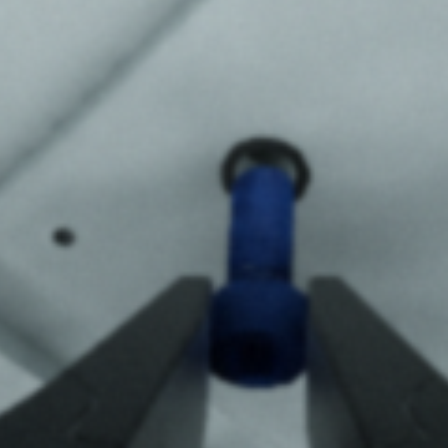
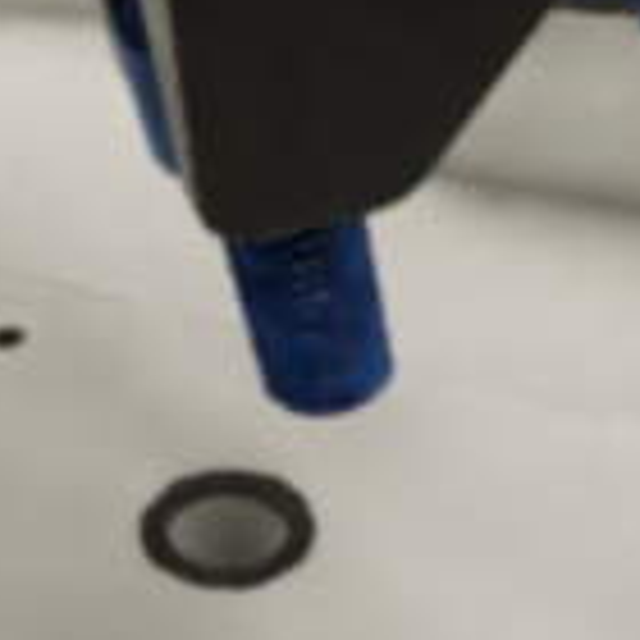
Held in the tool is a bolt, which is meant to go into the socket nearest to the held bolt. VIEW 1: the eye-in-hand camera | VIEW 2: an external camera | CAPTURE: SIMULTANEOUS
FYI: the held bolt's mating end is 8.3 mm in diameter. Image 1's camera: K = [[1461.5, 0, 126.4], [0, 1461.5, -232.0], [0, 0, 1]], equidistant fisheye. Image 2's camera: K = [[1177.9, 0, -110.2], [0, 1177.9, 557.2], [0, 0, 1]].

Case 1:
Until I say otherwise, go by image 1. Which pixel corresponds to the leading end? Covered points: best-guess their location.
(262, 186)

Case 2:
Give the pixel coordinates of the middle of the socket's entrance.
(265, 175)

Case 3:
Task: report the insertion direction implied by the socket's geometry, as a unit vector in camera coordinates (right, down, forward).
[0.11, -0.30, 0.95]

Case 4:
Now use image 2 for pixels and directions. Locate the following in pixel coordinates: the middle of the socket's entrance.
(226, 526)

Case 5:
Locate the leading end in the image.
(327, 375)

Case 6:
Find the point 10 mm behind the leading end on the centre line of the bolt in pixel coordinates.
(300, 259)

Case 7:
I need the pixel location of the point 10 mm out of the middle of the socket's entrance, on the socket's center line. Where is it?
(229, 424)

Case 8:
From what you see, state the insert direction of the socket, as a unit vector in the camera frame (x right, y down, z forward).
[0.18, 0.69, 0.70]

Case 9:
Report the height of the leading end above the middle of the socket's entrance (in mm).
12.7 mm

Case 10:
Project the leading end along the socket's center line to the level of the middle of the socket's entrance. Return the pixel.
(314, 510)

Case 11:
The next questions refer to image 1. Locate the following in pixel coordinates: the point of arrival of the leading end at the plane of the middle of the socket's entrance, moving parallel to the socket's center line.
(265, 136)

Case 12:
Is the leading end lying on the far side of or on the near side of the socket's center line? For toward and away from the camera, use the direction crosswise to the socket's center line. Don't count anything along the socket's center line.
Near side

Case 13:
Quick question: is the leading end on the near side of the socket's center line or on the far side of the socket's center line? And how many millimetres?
Near side, 6.6 mm

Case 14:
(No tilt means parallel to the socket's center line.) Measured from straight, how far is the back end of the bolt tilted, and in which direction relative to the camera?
14.6°, away from the camera

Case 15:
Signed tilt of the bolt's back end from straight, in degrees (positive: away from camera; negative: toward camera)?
+14.6°

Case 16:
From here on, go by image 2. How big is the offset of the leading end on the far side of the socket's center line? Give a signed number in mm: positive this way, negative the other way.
2.2

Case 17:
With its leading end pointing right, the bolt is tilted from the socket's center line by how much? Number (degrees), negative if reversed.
13.4

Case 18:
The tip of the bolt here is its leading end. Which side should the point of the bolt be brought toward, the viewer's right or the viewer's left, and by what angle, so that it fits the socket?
The viewer's left, 13.4°
